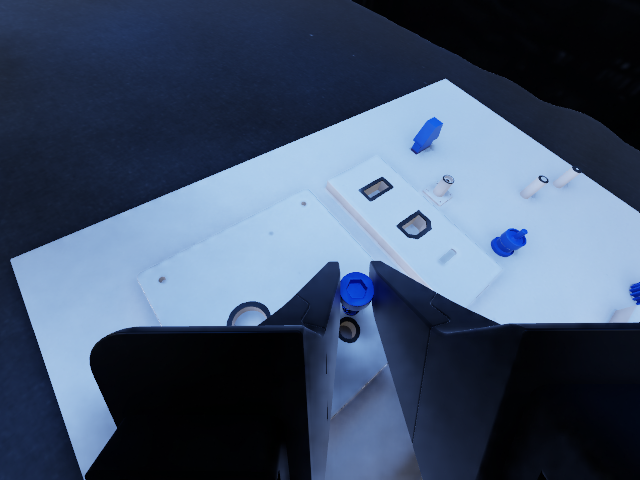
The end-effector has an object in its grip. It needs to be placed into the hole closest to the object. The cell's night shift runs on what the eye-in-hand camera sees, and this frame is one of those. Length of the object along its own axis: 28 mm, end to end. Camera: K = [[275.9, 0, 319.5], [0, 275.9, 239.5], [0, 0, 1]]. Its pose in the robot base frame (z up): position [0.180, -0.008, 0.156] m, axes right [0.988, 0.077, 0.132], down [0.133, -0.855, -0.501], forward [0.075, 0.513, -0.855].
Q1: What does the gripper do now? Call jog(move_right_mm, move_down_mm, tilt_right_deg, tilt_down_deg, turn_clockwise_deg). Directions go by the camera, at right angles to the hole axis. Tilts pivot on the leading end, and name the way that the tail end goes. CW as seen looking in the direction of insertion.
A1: jog(3.2, 5.4, 10, -4, 0)

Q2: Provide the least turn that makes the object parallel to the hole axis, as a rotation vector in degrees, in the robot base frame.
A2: [-5, 10, 0]

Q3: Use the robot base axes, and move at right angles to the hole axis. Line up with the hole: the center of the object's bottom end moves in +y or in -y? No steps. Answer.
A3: -y

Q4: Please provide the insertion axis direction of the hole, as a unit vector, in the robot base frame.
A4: [0.00, 0.00, -1.00]
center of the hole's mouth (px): (348,329)
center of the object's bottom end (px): (351,306)
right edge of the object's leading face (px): (360,306)
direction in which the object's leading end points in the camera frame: [0.04, 0.45, 0.89]
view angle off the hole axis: 18°
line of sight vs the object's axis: 13°
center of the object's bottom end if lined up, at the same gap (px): (358,318)
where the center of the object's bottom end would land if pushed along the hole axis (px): (341,318)
